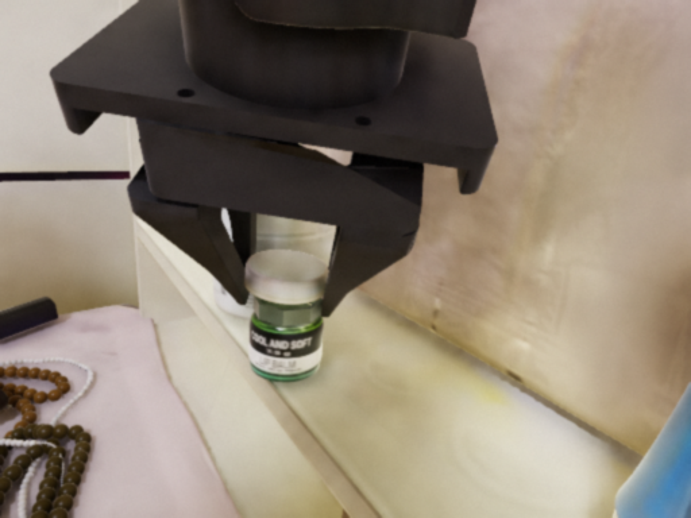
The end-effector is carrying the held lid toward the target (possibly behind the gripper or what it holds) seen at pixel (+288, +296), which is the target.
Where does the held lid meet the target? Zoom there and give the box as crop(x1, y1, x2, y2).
crop(220, 210, 360, 350)
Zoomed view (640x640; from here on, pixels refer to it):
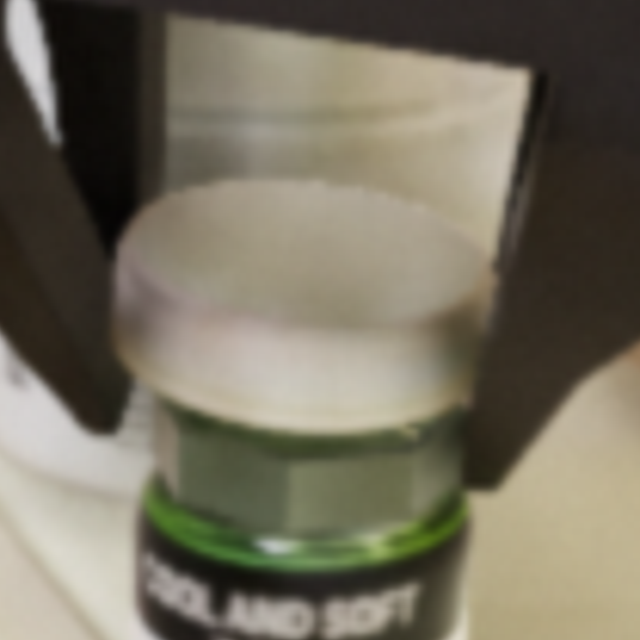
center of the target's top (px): [311, 397]
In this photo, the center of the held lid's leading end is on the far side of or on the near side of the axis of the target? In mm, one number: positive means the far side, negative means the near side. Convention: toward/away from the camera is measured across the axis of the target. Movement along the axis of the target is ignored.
1
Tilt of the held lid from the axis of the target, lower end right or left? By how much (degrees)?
2.8 degrees left
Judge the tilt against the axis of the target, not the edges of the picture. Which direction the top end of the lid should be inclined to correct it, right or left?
It should be inclined to the left.
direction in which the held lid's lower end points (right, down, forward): [-0.14, 0.92, 0.37]
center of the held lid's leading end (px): [301, 344]
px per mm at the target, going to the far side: 4.5
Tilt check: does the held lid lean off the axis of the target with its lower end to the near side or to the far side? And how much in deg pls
4.6 degrees to the far side
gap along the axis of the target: 4 mm
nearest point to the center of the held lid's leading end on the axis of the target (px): [314, 351]
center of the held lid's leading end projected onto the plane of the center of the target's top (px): [299, 390]
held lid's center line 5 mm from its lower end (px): [306, 292]
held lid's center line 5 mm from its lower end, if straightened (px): [304, 290]
